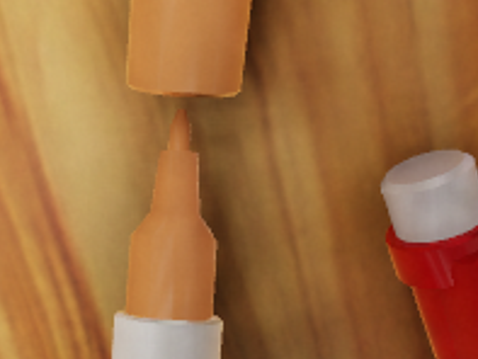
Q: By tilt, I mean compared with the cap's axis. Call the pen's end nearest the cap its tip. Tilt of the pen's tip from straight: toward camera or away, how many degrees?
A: Away, 19.1°
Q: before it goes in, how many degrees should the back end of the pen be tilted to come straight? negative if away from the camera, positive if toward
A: -19.1°
